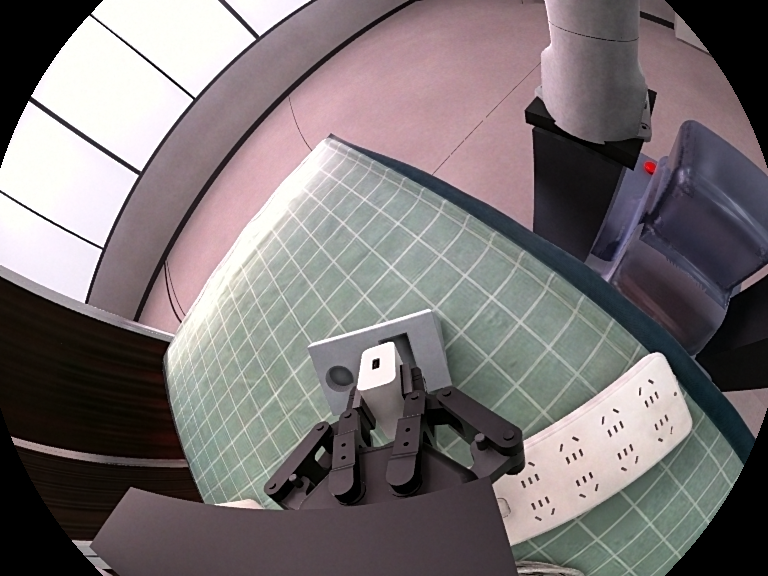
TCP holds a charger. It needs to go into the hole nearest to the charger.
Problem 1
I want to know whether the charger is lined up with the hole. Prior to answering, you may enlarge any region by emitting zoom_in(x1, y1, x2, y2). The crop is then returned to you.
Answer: zoom_in(320, 300, 480, 460)
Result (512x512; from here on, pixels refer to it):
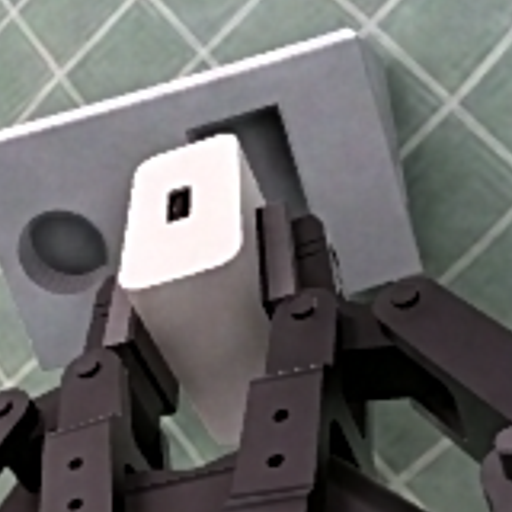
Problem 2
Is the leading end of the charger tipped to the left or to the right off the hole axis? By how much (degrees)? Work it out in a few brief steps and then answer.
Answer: Leading end at [223, 224]
50 mm back along its center line: [225, 363]
If it were straight, that would be at [219, 304]
The difference has a component of 4.8 px to the right
At about 5.07 px/mm, that's 4.8 / 5.07 = 0.9 mm
Its tail end leans asin(0.9 / 50) = 1° that way, so its leading end points to the left
=> Left, 1°
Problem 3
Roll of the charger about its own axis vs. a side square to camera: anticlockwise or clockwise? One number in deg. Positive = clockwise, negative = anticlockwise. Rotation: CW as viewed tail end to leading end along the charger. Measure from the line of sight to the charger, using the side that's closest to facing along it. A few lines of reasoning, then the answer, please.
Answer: Across its leading end, its midline runs from [182, 237] to [265, 211]
Square to the camera, that would run from [179, 225] to [268, 223]
So it's rolled about 20° anticlockwise
=> -20
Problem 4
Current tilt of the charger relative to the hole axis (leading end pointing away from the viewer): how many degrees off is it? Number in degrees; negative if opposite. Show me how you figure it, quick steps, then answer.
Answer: If it were straight, the charger would be seen about 18° from end-on
It's seen about 35° from end-on
Its tail end leans 35 - 18 = 17° away from the viewer, so its leading end points toward the viewer
=> -17
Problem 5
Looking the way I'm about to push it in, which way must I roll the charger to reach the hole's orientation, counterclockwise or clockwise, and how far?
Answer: Clockwise, 4°.
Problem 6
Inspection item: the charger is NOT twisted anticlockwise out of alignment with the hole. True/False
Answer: False
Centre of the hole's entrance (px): [257, 200]
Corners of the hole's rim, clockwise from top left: [184, 130], [277, 102], [326, 267], [237, 292]
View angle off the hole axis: 17°
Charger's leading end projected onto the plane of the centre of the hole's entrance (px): [225, 197]
